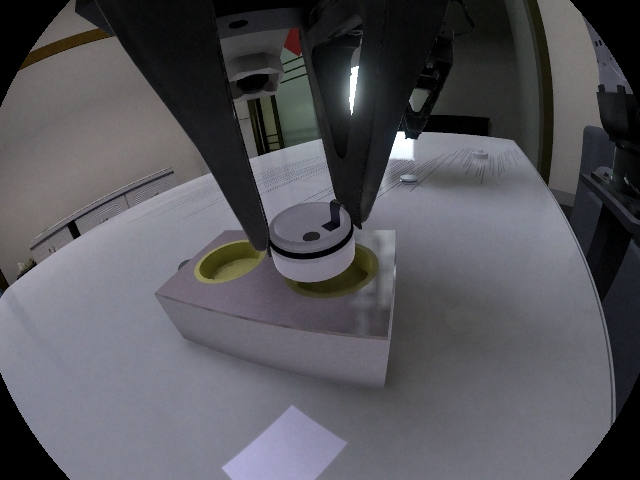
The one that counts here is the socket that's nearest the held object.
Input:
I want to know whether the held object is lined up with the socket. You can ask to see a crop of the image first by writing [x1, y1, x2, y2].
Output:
[200, 160, 390, 350]
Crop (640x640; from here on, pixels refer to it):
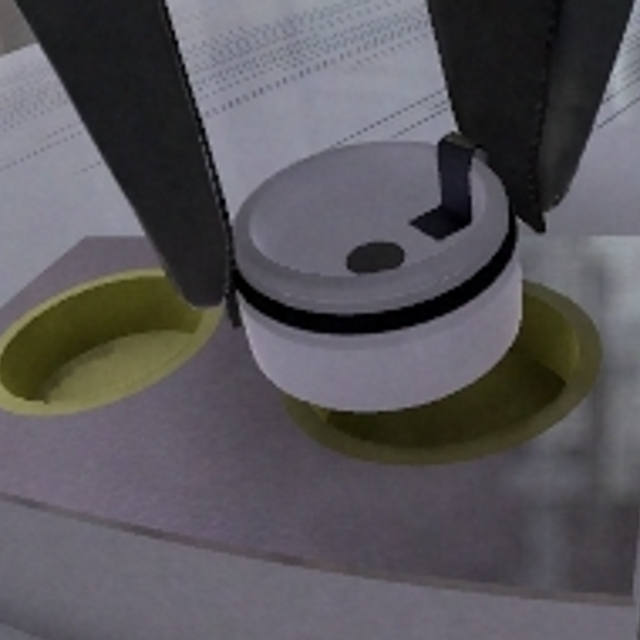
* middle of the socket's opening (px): (439, 354)
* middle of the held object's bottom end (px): (384, 315)
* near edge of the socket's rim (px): (458, 444)
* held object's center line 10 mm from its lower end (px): (371, 232)
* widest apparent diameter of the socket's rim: 276 px
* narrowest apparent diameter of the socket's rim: 160 px
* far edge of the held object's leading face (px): (375, 240)
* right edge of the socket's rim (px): (573, 330)
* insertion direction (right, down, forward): [0.15, 0.87, 0.47]
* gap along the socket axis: 5.0 mm
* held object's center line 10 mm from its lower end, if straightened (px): (367, 225)
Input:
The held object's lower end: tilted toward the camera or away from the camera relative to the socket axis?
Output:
away
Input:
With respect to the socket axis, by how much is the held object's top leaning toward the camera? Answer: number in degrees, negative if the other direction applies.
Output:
8
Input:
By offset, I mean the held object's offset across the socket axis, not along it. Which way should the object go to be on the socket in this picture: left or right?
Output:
right
